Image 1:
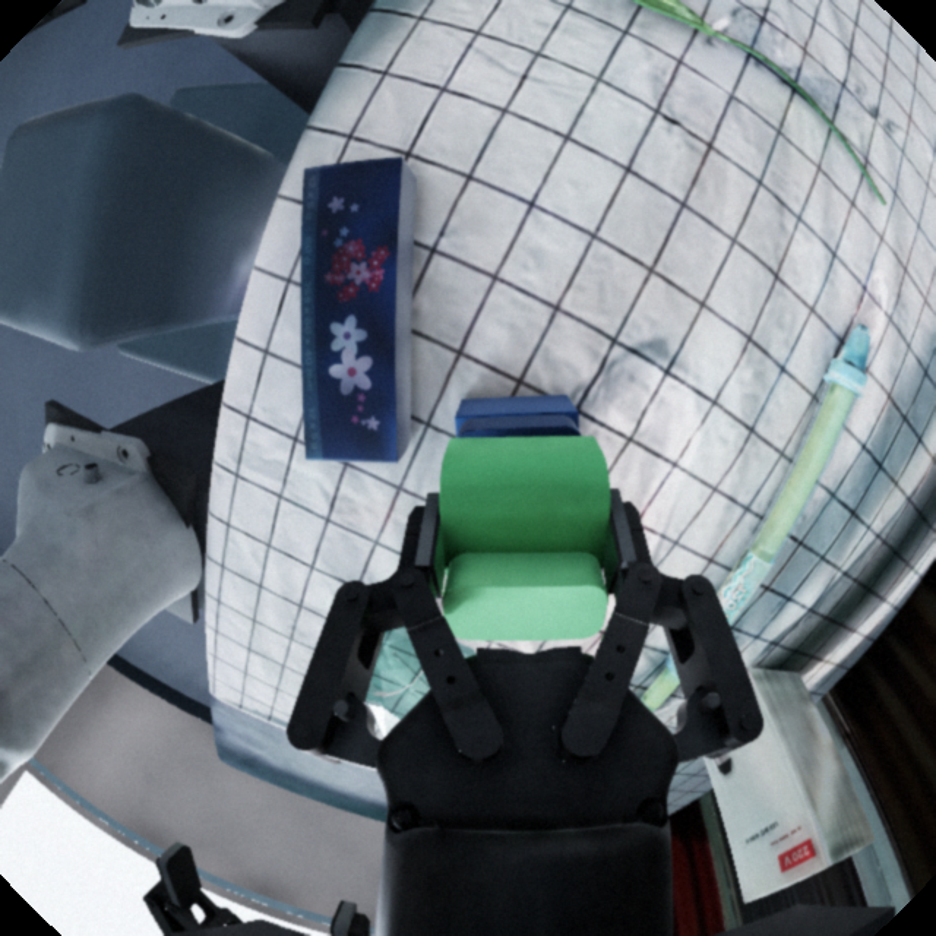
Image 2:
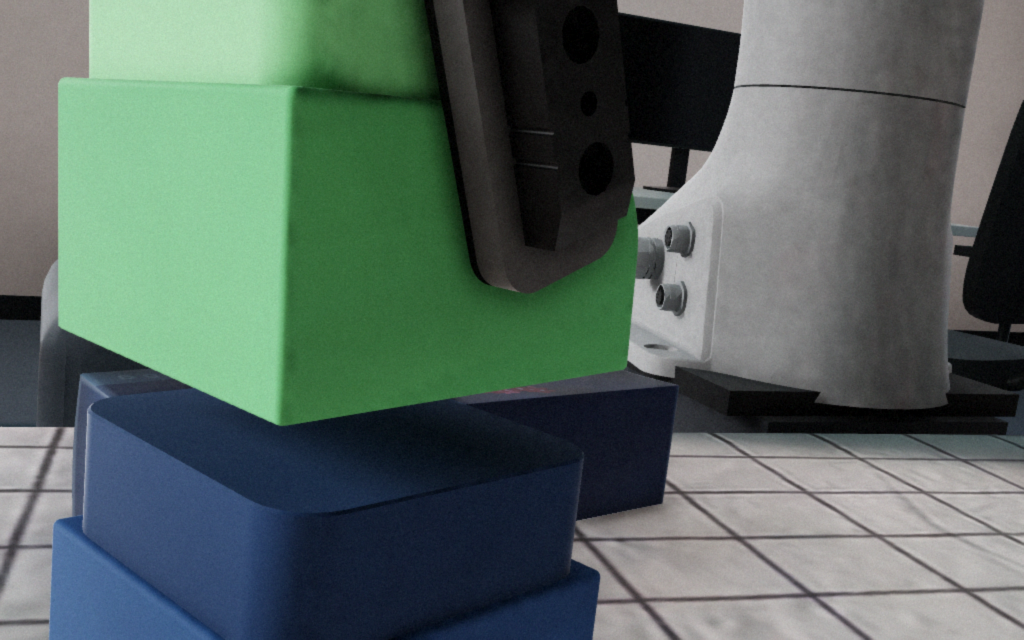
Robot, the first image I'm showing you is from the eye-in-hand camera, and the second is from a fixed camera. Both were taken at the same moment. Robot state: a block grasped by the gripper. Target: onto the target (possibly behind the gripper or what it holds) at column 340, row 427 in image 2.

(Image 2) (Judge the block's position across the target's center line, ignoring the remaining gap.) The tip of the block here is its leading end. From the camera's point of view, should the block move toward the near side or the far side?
Toward the far side.
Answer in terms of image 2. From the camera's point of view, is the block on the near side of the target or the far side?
The near side.
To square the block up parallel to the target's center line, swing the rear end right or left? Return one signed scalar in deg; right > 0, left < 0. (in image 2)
2
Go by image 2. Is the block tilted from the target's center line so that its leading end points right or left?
Right
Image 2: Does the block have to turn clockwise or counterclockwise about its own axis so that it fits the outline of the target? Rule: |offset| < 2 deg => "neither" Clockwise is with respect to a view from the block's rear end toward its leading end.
neither
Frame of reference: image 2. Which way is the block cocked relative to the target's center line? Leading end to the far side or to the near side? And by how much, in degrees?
0 deg
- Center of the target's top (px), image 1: (520, 487)
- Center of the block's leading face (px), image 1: (522, 501)
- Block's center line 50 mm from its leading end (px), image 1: (526, 569)
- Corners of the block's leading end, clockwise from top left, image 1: (449, 437), (595, 435), (584, 555), (458, 556)
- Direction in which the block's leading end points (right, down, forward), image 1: [0.08, -0.42, 0.91]
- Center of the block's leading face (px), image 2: (343, 348)
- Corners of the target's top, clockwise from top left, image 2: (65, 399), (371, 369), (609, 454), (286, 524)
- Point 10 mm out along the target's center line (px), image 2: (345, 364)
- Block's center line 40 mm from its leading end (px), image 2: (356, 82)
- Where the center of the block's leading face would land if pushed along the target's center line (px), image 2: (336, 428)
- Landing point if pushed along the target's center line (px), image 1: (521, 489)
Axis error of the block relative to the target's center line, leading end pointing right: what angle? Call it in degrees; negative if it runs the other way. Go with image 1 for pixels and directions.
1
